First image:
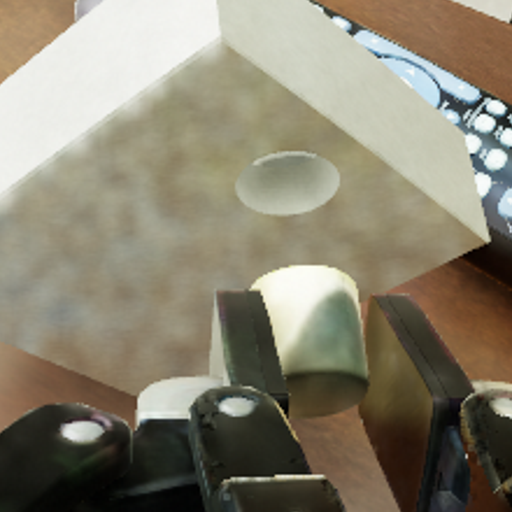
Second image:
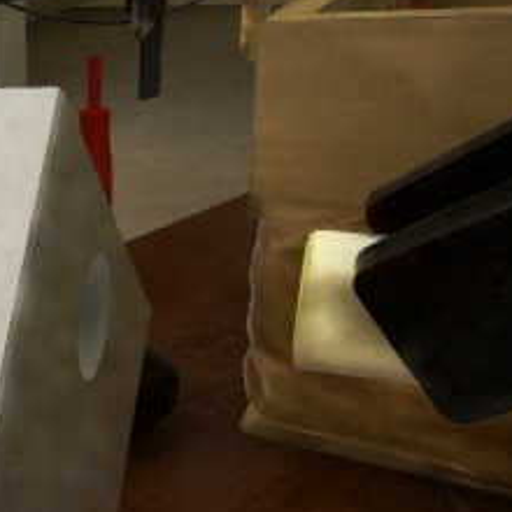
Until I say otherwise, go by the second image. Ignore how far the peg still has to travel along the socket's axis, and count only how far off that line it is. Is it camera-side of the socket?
Yes.
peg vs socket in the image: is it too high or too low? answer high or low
high
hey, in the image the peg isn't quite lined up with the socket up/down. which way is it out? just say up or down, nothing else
up
